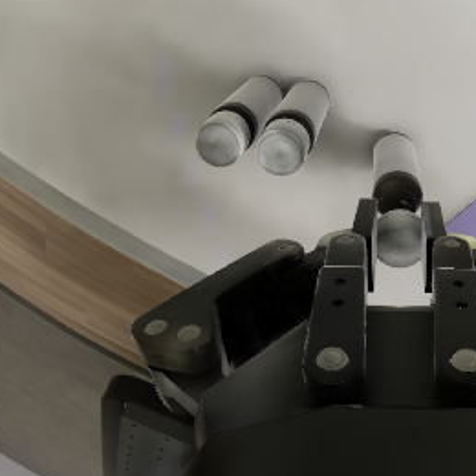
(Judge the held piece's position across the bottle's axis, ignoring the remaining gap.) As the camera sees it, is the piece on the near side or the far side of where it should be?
the far side

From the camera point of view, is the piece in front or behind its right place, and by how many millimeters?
Behind, 2 mm
